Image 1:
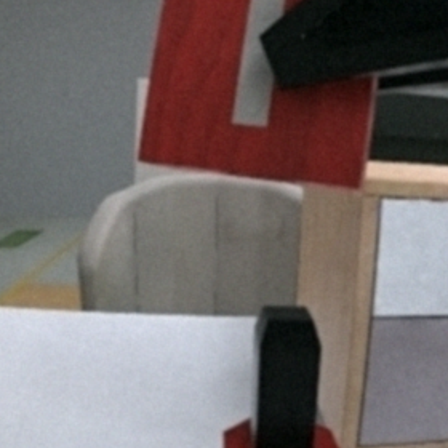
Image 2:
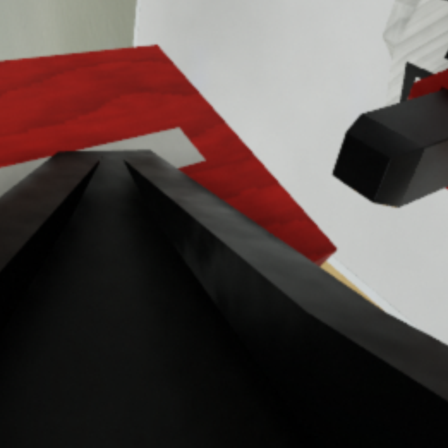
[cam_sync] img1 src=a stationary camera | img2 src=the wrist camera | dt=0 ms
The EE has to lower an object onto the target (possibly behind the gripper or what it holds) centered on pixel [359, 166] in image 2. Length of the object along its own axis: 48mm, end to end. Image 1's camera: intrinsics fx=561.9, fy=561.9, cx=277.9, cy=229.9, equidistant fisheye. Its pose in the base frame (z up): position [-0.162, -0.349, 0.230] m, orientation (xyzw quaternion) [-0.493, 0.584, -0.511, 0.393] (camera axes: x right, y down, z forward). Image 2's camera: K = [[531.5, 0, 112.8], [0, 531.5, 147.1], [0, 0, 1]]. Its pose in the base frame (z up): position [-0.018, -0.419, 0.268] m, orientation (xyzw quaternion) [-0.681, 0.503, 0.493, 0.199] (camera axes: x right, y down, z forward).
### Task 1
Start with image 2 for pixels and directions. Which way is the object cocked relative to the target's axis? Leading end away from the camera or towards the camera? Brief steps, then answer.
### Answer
Leading end at (207, 176)
10 mm back along its center line: (156, 191)
If it were straight, that would be at (151, 193)
The difference has a component of 5.0 px towards the camera
At about 3.41 px/mm, that's 5.0 / 3.41 = 1.5 mm
Its back end leans asin(1.5 / 10) = 9° that way, so its leading end points away from the camera
So: Away

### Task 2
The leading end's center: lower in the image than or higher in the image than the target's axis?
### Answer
Higher

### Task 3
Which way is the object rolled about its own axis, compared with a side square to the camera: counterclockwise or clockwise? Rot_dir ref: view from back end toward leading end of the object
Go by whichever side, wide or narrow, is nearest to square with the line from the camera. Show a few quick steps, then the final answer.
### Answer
Across its leading end, its midline runs from (137, 88) to (297, 288)
Square to the camera, that would run from (167, 52) to (249, 307)
So it's rolled about 29° counterclockwise
So: Counterclockwise

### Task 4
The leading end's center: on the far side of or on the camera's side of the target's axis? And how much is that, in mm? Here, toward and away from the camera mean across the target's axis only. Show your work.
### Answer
Image 2: leading end at (207, 176), target at (359, 166)
Image 1: leading end at (254, 177), target at (287, 311)
Let g be the gap along the axis, d the offset away from image 2's camera, and s the offset downward in image 2
s ≈ -6.0 mm
In image 2 it looks 19.8 mm out along the axis: 0.66 g + 0.75 d + 0.04 s = 19.8
In image 1 it looks 24.5 mm out along the axis: 0.95 g - 0.25 d - 0.18 s = 24.5
Solving: g = 25.7 mm, d = 4.1 mm
So: 4.1 mm to the far side

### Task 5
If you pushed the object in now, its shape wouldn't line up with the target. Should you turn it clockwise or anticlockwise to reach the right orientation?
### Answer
Turn it anticlockwise.

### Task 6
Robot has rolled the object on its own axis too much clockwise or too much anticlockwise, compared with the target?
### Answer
clockwise
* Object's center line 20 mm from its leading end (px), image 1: (269, 73)
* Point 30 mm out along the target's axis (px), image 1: (295, 156)
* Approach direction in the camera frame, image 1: [-0.04, 0.98, 0.17]
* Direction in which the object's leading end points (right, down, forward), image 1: [-0.13, 0.99, 0.05]
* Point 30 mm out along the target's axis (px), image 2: (213, 219)
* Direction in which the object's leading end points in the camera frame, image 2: [0.81, -0.19, 0.56]
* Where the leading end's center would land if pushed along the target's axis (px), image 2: (326, 138)
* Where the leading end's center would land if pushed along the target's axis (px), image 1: (249, 309)

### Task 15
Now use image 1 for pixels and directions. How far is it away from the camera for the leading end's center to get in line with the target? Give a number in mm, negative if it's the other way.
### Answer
-0.4
